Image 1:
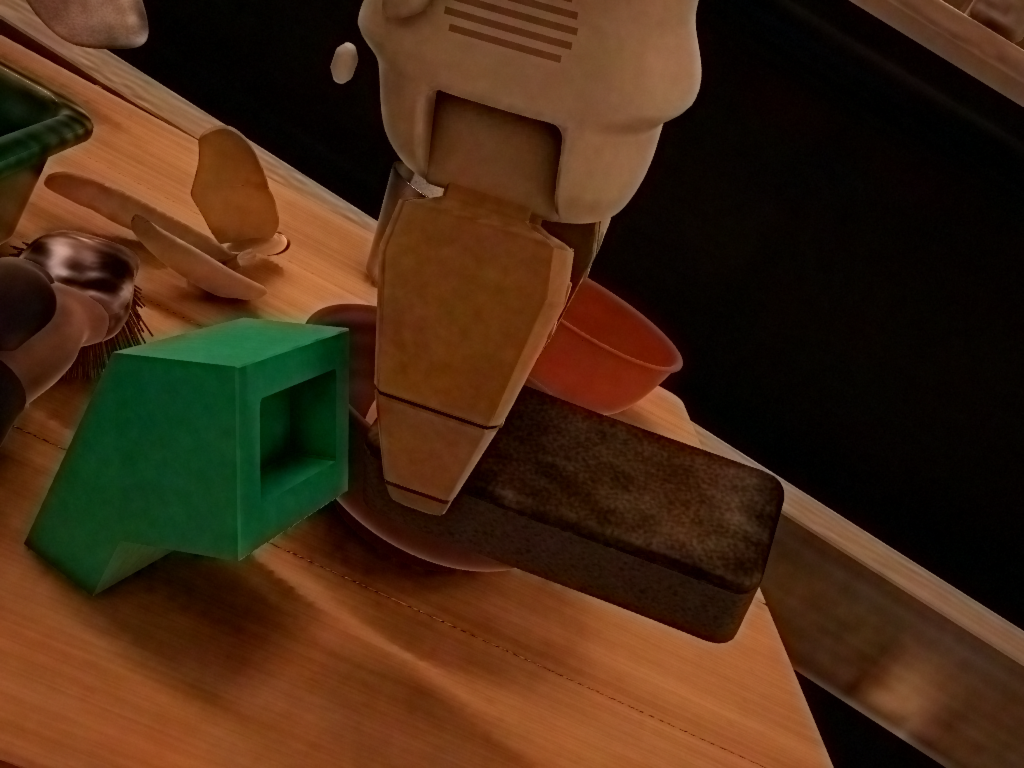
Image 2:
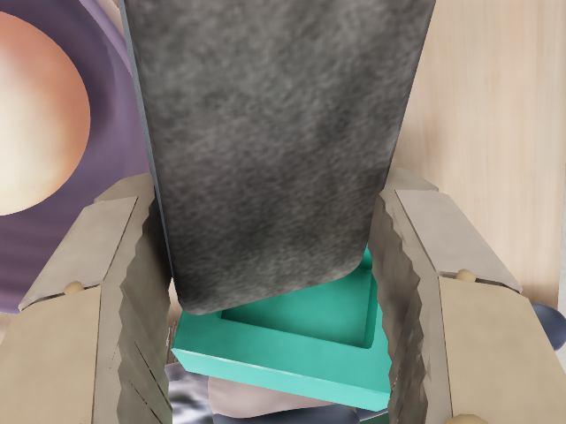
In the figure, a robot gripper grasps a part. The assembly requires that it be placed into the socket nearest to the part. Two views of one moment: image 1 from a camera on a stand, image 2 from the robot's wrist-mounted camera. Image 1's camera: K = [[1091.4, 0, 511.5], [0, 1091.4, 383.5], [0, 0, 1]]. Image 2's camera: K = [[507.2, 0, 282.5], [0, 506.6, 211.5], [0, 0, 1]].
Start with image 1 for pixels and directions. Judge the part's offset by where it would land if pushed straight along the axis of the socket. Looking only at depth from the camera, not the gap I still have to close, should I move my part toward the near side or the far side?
Toward the near side.
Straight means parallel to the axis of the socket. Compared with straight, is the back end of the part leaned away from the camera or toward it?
Away from the camera
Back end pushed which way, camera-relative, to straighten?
Toward the camera.
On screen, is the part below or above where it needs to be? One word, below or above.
above
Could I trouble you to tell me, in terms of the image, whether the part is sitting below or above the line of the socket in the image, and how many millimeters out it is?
Above, 6.4 mm
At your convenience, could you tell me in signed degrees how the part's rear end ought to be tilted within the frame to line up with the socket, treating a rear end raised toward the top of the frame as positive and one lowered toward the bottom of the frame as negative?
+13°
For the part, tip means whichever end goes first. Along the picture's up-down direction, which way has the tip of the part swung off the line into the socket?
Upward
